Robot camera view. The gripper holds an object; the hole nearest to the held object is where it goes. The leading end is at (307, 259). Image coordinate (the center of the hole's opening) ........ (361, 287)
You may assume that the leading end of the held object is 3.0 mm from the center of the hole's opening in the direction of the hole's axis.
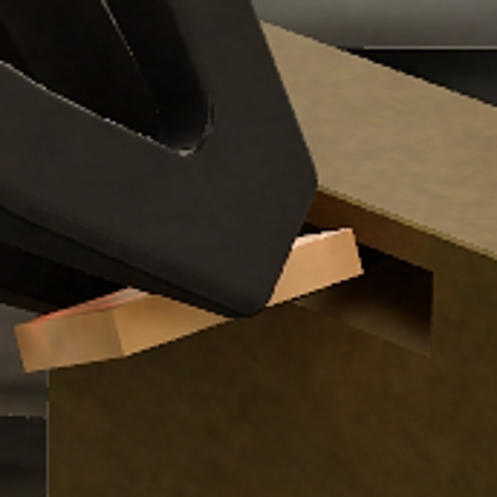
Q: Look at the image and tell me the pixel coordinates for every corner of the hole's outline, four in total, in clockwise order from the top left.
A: (293, 217), (433, 271), (430, 358), (292, 302)
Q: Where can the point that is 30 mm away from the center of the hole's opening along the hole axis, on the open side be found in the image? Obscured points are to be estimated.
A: (105, 401)
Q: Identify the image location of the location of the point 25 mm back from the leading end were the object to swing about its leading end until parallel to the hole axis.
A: (93, 353)
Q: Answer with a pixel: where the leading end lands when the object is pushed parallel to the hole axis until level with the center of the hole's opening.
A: (332, 248)
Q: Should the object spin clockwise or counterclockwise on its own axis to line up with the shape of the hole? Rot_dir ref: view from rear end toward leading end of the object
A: clockwise
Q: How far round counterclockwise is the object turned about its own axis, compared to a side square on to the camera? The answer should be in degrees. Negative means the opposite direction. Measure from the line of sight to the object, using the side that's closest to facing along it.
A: -7
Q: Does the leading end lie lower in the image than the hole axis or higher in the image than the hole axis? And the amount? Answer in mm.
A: higher, 4 mm
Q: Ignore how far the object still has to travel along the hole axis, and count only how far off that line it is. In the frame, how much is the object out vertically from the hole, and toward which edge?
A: 4 mm, toward the top edge
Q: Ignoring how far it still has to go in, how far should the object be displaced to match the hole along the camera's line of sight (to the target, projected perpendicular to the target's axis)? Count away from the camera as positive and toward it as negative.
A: -1 mm
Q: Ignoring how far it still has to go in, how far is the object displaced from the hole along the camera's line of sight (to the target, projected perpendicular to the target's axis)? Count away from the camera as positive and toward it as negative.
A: +1 mm
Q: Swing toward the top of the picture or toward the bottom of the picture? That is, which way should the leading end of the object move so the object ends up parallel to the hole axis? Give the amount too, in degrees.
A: up, 3 degrees
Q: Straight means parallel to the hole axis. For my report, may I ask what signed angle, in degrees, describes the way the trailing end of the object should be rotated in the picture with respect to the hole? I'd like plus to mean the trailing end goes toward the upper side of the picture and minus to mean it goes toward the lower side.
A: -3°
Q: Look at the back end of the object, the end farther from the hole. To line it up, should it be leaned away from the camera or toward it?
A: Away
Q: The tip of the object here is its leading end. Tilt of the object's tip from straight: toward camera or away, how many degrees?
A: Away, 3°
